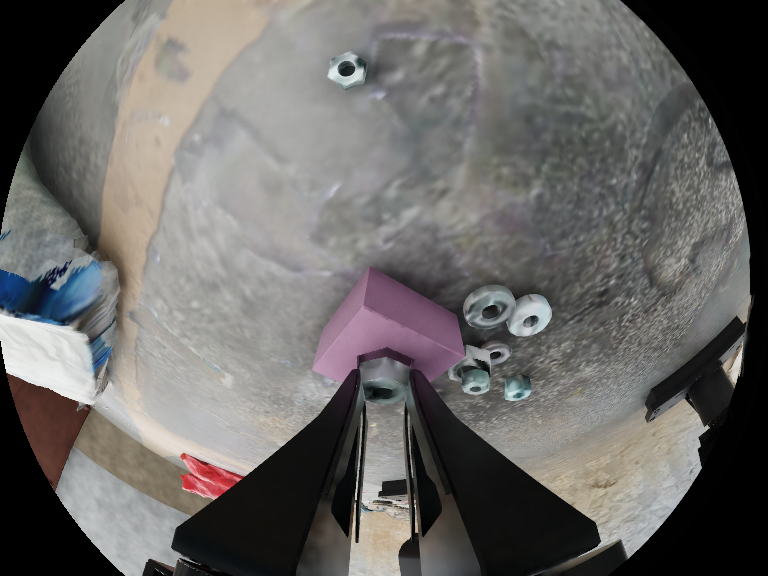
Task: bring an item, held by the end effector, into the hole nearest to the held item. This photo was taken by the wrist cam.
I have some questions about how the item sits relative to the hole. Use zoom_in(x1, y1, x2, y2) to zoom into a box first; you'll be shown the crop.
zoom_in(330, 330, 430, 430)
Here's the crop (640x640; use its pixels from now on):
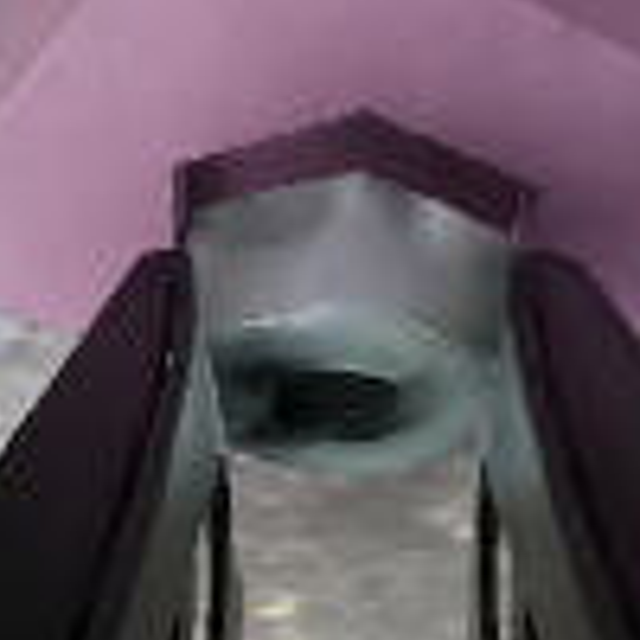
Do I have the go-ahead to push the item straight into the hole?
Yes. It's lined up and straight, so guide it straight in.
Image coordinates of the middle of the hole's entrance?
(350, 242)
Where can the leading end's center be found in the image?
(350, 266)
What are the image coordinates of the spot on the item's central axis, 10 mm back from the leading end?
(339, 408)
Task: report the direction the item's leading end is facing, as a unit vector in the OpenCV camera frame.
[0.06, -0.62, 0.78]
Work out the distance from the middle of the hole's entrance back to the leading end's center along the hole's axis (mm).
1.6 mm
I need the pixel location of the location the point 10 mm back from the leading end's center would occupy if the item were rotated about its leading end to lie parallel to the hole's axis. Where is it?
(341, 406)
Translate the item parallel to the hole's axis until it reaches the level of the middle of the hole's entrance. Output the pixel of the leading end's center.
(351, 244)
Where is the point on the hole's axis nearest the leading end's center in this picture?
(349, 263)
